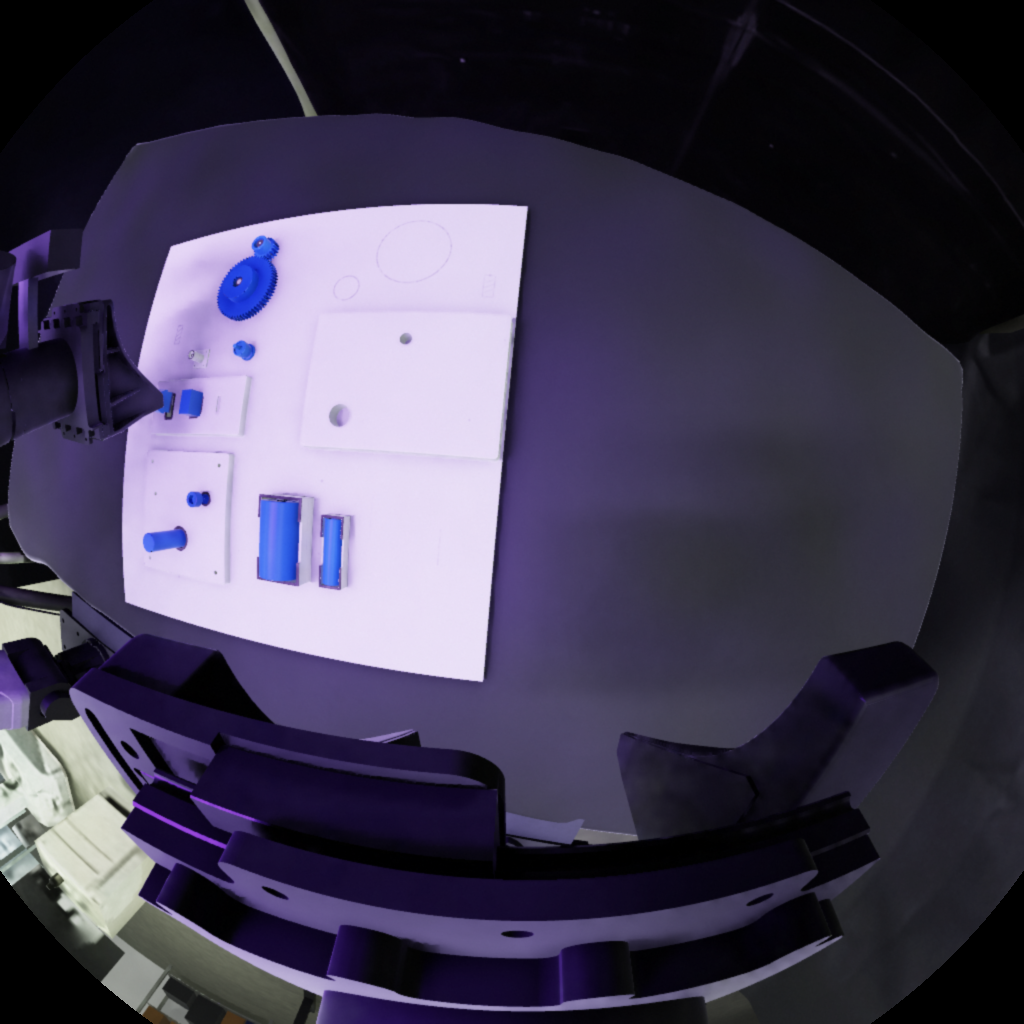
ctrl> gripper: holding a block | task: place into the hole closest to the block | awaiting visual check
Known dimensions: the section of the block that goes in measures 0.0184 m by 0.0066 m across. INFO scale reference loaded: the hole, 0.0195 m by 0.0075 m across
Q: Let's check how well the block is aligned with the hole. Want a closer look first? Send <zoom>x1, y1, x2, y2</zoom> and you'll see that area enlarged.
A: <zoom>130, 350, 230, 450</zoom>
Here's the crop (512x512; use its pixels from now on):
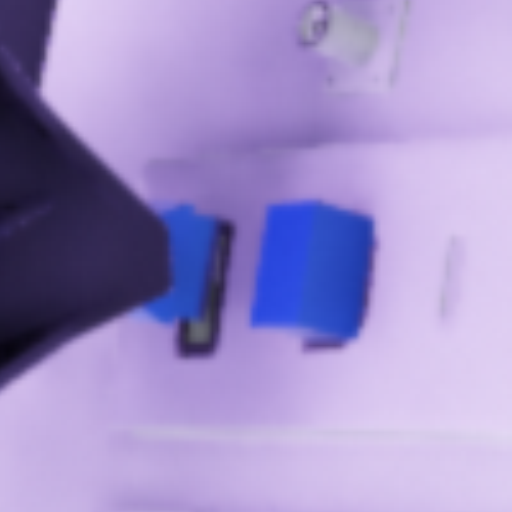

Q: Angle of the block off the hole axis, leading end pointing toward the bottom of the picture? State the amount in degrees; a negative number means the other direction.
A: -4

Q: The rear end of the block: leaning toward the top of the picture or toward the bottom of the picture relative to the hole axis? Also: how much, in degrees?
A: Down, 4°

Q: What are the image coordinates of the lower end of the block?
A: [203, 268]

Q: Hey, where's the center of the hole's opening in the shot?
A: [203, 289]

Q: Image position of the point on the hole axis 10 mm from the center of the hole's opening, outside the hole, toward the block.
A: [167, 280]

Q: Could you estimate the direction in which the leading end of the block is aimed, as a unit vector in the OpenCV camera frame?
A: [0.03, -0.11, 0.99]

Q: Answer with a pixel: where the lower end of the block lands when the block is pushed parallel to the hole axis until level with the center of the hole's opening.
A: [209, 269]

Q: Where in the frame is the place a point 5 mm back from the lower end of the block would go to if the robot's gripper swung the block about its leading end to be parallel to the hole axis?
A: [185, 263]
